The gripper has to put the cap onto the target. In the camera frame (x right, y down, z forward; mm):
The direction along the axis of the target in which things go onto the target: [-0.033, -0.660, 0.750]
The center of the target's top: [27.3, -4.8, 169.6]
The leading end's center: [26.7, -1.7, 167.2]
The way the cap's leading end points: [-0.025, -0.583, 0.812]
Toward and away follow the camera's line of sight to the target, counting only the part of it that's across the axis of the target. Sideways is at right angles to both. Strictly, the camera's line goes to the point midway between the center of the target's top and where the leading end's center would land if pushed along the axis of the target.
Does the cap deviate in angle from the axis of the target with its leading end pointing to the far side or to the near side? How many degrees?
5.6° to the far side

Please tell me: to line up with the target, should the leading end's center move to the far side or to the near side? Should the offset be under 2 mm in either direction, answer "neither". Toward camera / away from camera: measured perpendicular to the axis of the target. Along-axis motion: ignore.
neither

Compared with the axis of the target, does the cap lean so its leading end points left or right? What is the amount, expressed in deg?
1.1° left

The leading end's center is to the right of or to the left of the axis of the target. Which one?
left
